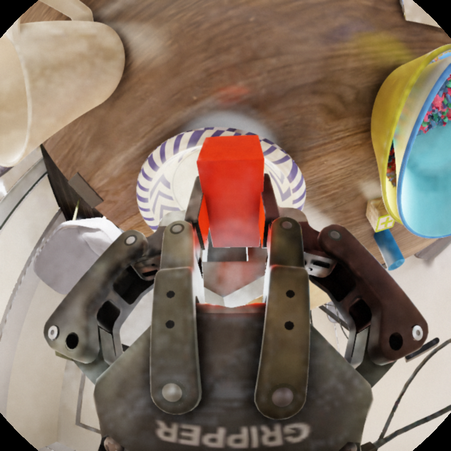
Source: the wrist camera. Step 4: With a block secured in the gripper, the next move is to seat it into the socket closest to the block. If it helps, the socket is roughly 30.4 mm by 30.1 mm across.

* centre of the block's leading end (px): (236, 230)
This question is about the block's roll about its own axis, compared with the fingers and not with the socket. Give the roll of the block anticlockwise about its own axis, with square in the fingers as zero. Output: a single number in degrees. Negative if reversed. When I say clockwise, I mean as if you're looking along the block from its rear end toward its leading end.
-1.6
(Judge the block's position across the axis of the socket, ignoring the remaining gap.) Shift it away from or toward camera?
Toward
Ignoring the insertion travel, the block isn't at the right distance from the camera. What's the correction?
Bring it closer to the camera.
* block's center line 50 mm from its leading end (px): (231, 163)
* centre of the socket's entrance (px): (225, 243)
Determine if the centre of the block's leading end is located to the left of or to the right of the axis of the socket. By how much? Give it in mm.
right, 8.2 mm
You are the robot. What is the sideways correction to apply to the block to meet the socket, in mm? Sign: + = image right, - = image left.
-8.2 mm
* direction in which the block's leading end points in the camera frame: [0.08, 0.70, 0.71]
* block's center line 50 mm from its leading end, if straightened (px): (233, 164)
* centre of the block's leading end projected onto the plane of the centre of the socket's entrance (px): (236, 238)
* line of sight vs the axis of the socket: 38.2°
